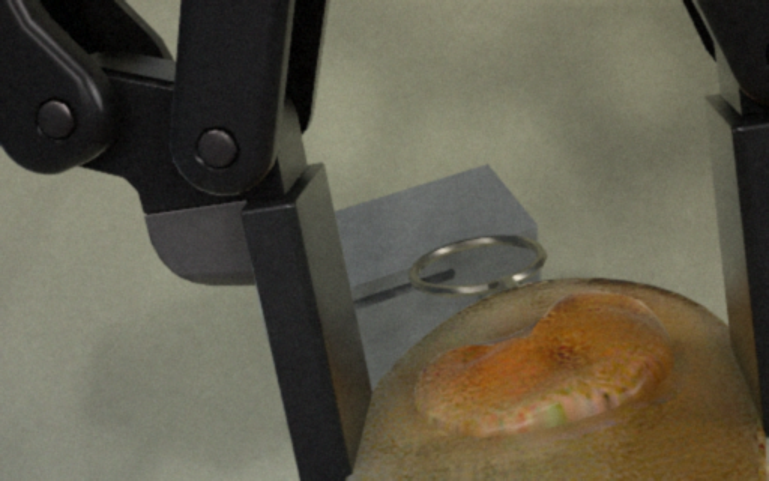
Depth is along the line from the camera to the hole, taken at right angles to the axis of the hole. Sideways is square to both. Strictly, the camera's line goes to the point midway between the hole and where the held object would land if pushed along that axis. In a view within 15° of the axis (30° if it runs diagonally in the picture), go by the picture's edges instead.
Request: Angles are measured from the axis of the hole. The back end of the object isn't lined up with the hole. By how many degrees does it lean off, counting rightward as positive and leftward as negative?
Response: -12°
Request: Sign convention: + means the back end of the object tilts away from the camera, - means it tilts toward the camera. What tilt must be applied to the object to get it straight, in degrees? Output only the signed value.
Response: +23
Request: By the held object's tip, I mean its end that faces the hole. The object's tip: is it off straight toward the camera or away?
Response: Away, by 23°.
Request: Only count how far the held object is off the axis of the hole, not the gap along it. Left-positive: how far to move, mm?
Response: 19 mm
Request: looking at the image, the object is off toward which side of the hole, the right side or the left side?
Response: the right side
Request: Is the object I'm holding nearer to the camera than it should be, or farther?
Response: It's nearer than it should be.
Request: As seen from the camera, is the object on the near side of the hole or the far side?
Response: near
